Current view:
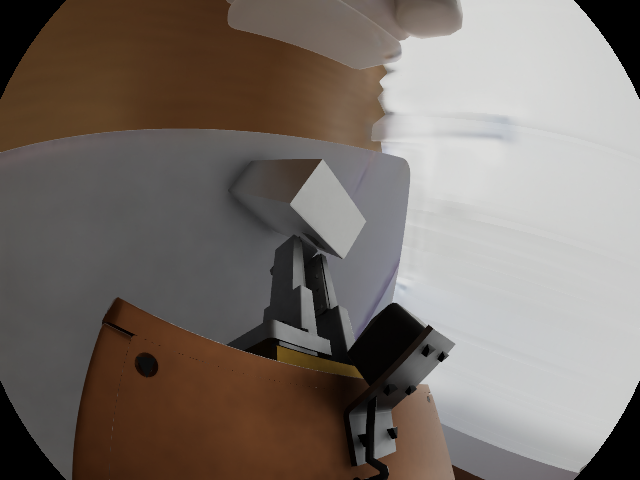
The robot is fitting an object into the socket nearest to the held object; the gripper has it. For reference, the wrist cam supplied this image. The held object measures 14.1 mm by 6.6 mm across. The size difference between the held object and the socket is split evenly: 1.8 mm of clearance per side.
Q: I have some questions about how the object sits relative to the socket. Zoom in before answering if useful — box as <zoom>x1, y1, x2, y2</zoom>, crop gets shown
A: <zoom>270, 170, 370, 270</zoom>
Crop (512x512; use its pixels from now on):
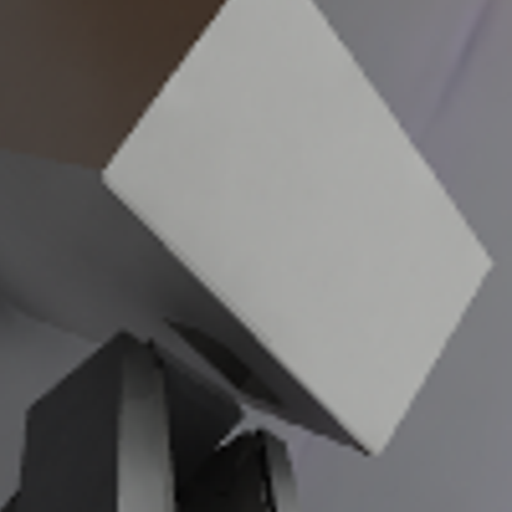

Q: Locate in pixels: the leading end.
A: (201, 381)

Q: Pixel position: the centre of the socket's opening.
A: (228, 366)

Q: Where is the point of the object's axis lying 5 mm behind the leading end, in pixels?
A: (173, 413)

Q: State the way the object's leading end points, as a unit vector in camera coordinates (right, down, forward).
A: [0.66, -0.74, -0.14]

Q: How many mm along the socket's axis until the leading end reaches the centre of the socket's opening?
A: 4 mm

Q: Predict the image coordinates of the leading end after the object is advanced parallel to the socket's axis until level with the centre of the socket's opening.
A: (218, 355)

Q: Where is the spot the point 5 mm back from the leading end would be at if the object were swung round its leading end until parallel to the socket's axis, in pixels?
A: (178, 417)

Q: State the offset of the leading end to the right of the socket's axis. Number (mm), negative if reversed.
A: -2

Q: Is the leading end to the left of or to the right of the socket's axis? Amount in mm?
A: Left, 2 mm

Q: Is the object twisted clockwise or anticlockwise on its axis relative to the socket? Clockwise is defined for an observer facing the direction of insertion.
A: Anticlockwise

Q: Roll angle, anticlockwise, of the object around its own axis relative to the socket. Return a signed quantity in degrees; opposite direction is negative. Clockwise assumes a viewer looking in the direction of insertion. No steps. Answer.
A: 9

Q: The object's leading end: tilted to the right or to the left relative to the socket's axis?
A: Right

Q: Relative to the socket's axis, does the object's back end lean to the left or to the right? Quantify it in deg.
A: Left, 9°

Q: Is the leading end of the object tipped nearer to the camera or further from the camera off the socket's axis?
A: Nearer

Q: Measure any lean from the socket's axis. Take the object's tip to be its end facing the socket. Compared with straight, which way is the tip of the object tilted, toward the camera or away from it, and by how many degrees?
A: Toward the camera, 21°

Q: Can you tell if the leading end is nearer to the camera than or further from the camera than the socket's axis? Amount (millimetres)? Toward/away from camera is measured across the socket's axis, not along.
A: Unclear from this view: probably between 6 mm nearer and 7 mm further. I'd look again from closer, or from another side.
